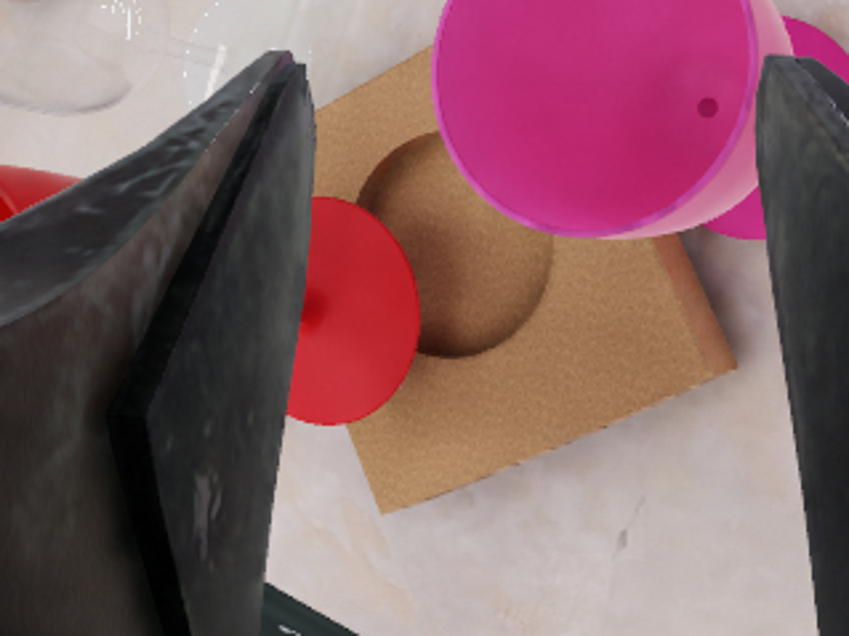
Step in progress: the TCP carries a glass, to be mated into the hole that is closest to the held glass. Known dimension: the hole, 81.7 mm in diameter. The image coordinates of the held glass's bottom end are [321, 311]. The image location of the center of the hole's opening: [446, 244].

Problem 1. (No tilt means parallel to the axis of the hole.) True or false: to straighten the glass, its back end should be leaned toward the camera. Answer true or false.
true
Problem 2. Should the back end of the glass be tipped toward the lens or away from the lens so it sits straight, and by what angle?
Toward the lens, 2°
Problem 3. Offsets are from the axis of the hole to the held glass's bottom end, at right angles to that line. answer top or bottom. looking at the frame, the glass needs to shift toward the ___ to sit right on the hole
top
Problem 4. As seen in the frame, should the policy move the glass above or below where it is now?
Above
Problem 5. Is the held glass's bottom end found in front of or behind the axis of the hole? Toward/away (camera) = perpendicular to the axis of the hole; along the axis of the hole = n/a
Behind
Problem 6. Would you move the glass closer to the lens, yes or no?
Yes
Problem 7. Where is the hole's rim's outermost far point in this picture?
[347, 244]
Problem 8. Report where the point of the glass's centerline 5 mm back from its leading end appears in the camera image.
[312, 311]
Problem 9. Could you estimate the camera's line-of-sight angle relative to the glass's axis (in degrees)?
35°
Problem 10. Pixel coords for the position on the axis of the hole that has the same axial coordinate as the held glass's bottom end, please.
[401, 241]
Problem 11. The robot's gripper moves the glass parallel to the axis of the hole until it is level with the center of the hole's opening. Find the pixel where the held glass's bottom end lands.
[370, 309]
